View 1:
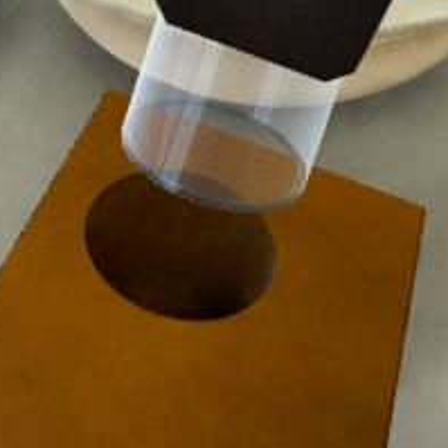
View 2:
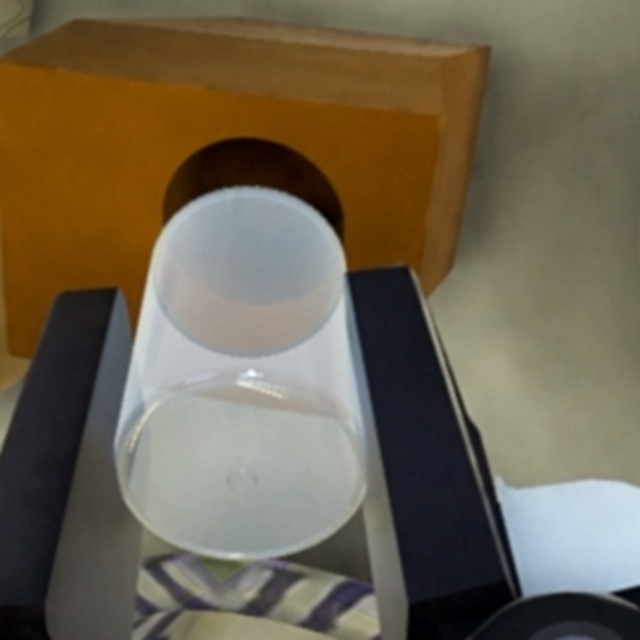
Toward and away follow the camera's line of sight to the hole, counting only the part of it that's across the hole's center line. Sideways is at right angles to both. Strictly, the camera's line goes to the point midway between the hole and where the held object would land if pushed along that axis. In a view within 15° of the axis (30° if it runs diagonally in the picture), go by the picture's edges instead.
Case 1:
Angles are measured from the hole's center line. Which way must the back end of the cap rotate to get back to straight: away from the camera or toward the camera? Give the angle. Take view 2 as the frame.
Away from the camera, 4.8°
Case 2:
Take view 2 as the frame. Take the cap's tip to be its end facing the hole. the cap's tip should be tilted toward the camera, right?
yes
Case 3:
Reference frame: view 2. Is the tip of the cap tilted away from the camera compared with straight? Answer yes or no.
yes
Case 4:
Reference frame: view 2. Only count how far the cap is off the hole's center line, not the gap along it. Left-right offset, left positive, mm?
-2 mm
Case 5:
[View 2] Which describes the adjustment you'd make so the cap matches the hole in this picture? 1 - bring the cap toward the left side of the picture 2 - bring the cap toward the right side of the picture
1
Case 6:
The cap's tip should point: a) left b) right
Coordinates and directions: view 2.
b
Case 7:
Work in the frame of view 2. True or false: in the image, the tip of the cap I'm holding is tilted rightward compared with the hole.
False
